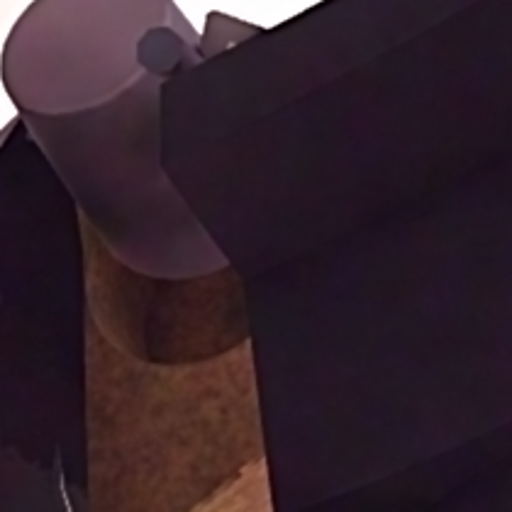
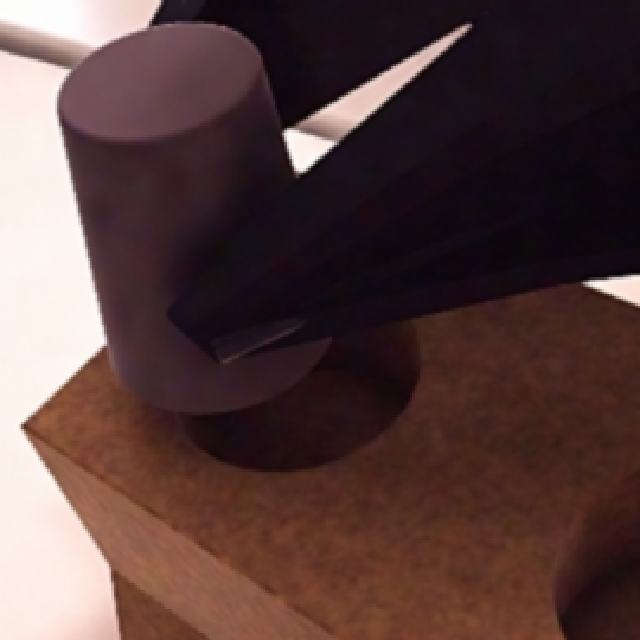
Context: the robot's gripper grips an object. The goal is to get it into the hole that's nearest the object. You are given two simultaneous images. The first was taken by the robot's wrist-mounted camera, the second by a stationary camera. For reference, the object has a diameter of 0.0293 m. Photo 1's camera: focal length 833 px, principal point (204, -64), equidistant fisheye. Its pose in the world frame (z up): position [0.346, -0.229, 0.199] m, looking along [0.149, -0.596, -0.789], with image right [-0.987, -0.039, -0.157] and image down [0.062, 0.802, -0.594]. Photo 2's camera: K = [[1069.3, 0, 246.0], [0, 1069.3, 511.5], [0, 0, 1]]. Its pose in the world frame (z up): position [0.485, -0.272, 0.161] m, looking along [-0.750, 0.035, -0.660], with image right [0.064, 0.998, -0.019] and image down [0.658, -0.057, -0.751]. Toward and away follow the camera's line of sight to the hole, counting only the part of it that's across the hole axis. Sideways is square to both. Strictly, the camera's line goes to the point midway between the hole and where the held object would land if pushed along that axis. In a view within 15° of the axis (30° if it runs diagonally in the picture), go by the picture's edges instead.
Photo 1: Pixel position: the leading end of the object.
(189, 184)

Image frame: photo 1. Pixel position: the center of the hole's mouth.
(188, 258)

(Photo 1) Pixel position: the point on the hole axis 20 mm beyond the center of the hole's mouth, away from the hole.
(126, 187)

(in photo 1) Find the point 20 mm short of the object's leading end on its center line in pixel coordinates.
(132, 107)

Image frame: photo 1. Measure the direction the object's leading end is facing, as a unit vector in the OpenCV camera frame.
[0.34, 0.69, 0.64]

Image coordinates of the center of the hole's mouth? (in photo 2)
(293, 367)

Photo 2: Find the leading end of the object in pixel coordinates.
(220, 327)

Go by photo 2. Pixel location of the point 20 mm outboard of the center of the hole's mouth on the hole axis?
(261, 254)

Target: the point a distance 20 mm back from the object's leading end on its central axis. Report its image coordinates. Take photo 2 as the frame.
(187, 197)

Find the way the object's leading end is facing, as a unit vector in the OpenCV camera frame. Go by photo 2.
[0.17, 0.59, 0.79]

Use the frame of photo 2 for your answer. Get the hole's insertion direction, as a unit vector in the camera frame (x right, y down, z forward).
[0.22, 0.54, 0.81]

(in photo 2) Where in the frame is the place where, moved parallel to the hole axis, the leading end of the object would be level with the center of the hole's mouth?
(234, 366)

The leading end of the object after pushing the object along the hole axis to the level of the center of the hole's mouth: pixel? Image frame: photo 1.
(209, 210)

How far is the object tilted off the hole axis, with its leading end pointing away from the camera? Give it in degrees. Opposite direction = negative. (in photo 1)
4.3

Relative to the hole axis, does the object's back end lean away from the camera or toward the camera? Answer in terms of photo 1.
Toward

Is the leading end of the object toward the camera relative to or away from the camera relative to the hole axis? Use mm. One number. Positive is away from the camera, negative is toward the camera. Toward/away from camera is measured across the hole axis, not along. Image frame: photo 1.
4.5

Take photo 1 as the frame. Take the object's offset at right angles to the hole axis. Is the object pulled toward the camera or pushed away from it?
pushed
